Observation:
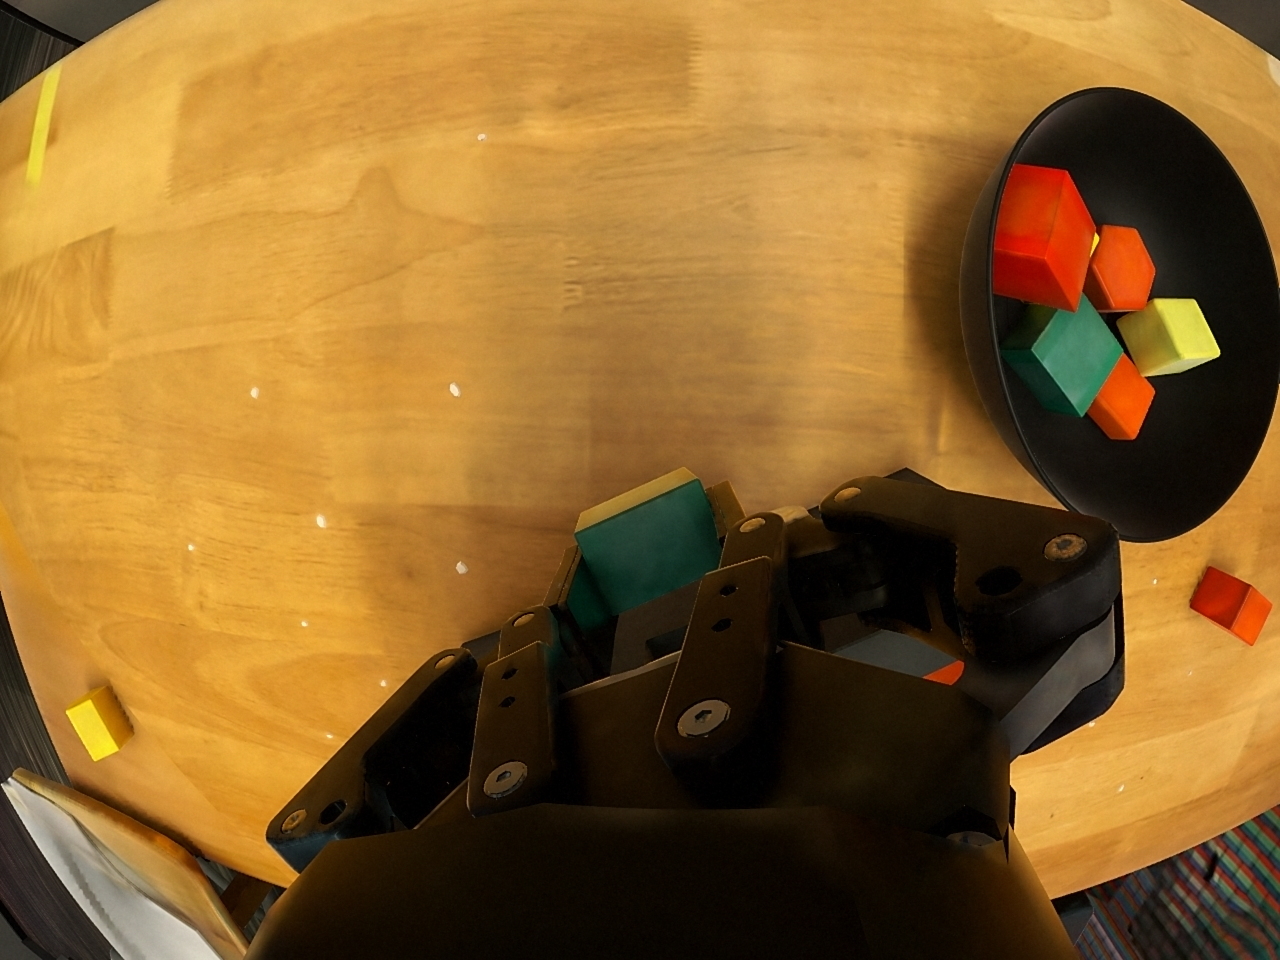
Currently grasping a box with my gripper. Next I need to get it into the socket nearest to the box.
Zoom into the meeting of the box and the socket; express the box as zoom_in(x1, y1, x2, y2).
zoom_in(560, 400, 860, 700)
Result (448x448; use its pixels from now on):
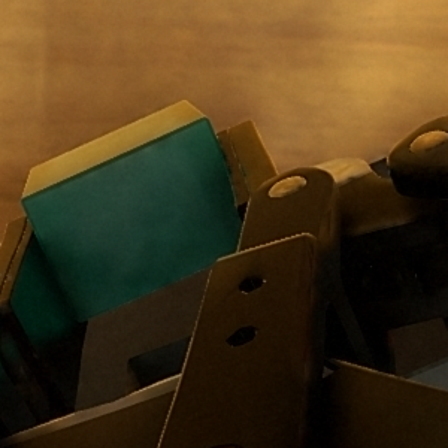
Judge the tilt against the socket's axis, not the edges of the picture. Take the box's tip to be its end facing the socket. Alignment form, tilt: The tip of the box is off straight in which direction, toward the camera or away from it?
The tip is off straight by 3° toward the camera.
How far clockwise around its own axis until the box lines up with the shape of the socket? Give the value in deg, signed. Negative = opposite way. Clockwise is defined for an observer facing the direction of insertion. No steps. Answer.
7
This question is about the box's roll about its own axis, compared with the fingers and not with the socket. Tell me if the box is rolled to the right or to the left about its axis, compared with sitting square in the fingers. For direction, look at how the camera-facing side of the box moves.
Right
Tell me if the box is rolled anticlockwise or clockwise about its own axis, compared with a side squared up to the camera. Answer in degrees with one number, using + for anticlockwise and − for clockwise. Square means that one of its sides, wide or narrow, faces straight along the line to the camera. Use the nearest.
-2
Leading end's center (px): (161, 260)
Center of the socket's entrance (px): (209, 365)
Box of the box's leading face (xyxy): [76, 205, 262, 326]
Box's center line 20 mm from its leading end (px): (117, 163)
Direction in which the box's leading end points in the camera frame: [0.41, 0.90, 0.12]
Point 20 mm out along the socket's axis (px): (170, 278)
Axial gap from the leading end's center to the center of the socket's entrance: 24.2 mm
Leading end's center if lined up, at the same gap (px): (161, 259)
